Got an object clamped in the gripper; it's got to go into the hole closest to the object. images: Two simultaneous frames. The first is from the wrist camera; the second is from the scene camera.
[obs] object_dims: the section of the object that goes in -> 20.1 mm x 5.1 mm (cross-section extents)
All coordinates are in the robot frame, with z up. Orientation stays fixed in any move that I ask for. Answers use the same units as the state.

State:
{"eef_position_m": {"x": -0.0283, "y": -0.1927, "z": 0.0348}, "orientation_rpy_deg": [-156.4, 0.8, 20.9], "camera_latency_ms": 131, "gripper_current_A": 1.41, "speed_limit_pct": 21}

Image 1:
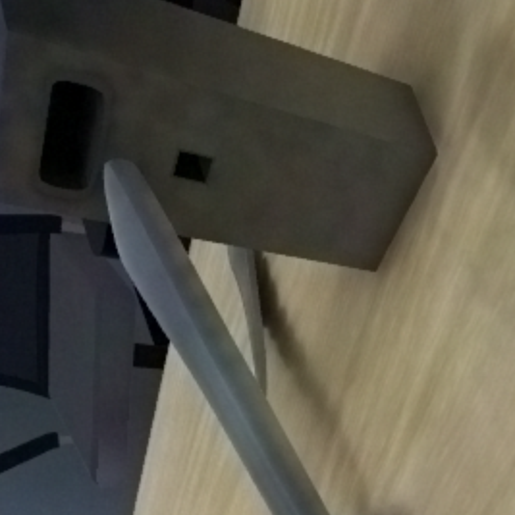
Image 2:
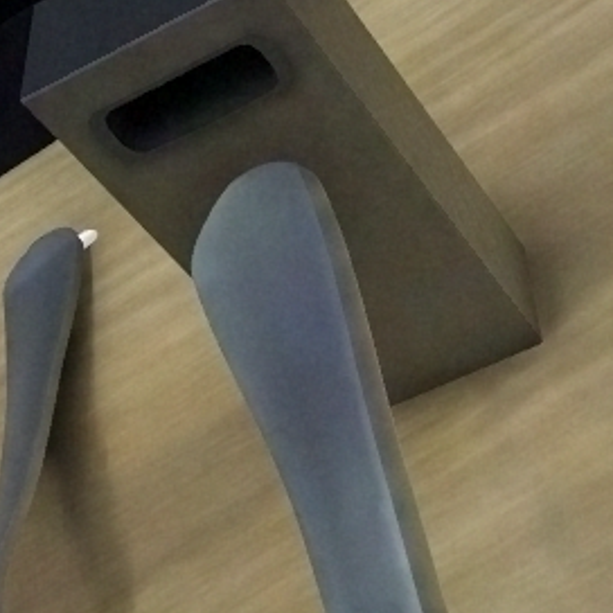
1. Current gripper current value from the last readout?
1.41 A
